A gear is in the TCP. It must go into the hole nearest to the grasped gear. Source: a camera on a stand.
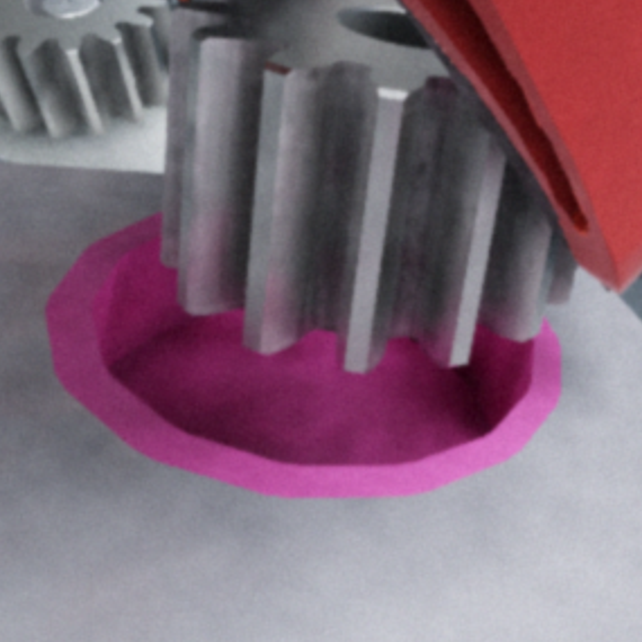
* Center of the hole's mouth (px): (339, 311)
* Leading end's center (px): (385, 249)
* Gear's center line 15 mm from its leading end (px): (403, 124)
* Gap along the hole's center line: 8.1 mm
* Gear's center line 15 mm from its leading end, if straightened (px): (423, 127)
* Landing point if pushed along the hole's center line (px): (366, 312)

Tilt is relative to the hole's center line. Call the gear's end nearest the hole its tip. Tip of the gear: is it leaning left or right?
Right.

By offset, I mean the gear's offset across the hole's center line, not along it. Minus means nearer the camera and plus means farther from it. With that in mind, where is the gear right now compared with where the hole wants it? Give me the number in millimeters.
+1.0 mm

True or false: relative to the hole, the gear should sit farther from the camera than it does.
False

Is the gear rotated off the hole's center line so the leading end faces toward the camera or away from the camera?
Away
